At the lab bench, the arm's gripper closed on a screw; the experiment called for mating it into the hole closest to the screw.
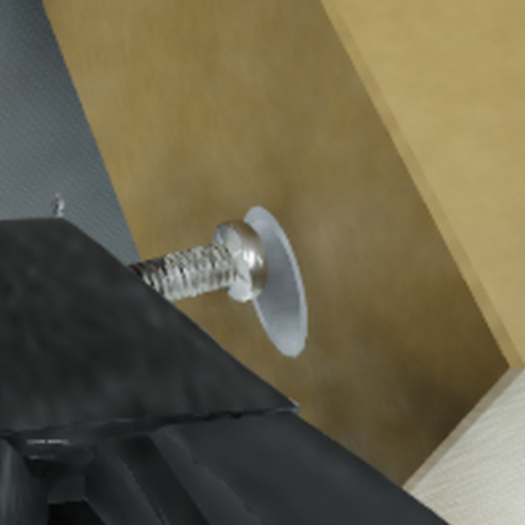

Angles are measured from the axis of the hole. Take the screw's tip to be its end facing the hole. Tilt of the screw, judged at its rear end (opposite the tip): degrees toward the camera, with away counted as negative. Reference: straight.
5°
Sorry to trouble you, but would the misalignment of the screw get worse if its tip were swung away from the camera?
Yes
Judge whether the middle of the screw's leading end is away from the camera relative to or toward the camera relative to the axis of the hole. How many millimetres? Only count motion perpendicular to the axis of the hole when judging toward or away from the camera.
5.1 mm toward
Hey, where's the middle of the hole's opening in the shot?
(273, 281)
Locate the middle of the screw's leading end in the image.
(257, 255)
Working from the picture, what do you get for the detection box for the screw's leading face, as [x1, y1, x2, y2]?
[239, 215, 277, 294]
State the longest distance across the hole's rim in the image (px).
127
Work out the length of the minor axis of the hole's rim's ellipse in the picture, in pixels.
44
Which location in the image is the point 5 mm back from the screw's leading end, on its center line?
(205, 268)
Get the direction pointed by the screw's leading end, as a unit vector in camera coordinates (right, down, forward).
[0.92, -0.24, 0.30]
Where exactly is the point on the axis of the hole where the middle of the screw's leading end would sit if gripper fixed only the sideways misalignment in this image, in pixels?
(246, 288)
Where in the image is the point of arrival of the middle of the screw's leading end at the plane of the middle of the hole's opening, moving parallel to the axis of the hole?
(285, 248)
